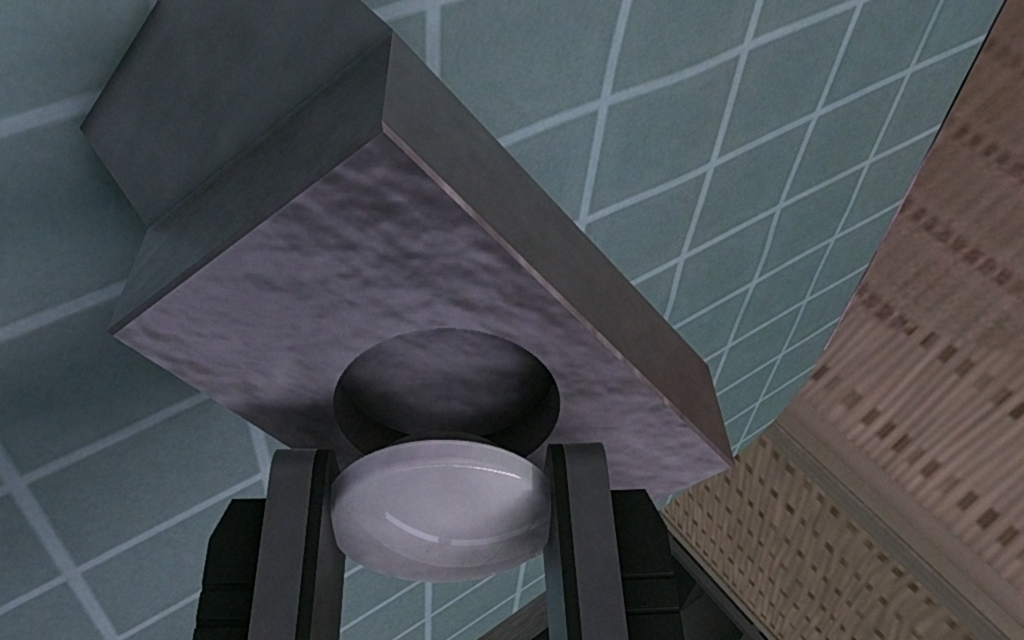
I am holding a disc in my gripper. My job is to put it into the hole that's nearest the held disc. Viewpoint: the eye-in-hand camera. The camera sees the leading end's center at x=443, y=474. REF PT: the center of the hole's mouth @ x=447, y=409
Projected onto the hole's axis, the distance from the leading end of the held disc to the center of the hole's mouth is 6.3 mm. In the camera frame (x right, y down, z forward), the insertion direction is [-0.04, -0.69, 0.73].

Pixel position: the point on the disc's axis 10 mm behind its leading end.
x=442, y=541
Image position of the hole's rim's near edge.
x=449, y=328
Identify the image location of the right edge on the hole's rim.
x=559, y=410
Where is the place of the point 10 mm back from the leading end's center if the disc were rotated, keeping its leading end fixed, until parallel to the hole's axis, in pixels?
x=441, y=539
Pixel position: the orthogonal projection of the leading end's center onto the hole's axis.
x=447, y=446
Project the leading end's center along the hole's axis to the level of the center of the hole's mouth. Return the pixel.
x=443, y=437
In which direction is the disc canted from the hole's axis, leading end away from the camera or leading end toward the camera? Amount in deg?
toward, 3 degrees
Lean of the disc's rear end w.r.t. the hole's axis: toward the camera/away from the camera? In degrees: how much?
away, 3 degrees
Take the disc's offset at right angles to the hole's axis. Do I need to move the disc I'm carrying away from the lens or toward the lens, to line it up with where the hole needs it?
I need to move it toward the lens.
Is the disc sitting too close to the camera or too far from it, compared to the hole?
Too far
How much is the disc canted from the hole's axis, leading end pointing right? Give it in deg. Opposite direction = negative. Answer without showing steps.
0
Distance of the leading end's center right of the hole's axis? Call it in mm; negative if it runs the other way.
-0.5
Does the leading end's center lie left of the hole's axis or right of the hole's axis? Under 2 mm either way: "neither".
neither
